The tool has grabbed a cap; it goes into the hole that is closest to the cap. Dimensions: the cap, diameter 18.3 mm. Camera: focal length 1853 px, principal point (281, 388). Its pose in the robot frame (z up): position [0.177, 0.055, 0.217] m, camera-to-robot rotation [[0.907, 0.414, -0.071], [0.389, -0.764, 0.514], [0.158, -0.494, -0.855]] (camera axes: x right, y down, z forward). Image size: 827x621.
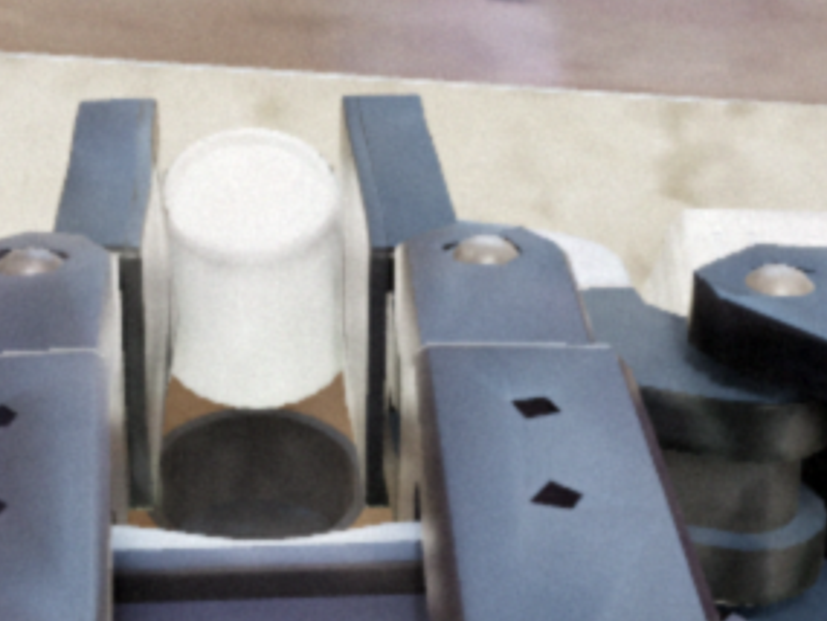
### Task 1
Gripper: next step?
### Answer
Swing the cap's tail end 15.0° to the far side, pivoting on its leading end. Then guide it straight in.

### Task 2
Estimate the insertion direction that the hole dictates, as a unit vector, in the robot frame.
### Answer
[0.28, -0.26, -0.92]

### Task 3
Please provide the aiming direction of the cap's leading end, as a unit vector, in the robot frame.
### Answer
[0.19, -0.03, -0.98]

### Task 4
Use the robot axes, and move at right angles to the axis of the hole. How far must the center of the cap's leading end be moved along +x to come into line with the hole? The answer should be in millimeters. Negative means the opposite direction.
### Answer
0

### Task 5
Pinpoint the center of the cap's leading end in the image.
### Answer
(254, 332)

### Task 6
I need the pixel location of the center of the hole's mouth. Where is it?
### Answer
(254, 480)

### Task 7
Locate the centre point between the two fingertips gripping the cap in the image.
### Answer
(252, 204)

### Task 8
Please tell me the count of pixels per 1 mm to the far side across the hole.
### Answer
6.9

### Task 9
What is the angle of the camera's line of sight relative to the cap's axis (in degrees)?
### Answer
37.4°

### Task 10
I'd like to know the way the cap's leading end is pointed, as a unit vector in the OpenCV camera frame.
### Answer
[0.01, 0.58, 0.81]

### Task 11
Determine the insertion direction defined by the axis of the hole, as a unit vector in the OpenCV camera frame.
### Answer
[0.01, 0.77, 0.63]

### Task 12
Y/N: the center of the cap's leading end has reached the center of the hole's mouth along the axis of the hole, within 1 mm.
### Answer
no

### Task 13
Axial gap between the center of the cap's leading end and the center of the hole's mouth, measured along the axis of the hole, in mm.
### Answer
18 mm

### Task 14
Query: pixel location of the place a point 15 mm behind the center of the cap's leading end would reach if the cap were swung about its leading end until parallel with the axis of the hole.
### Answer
(252, 195)

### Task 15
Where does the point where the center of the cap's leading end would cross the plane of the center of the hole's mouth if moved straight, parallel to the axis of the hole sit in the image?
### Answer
(258, 478)
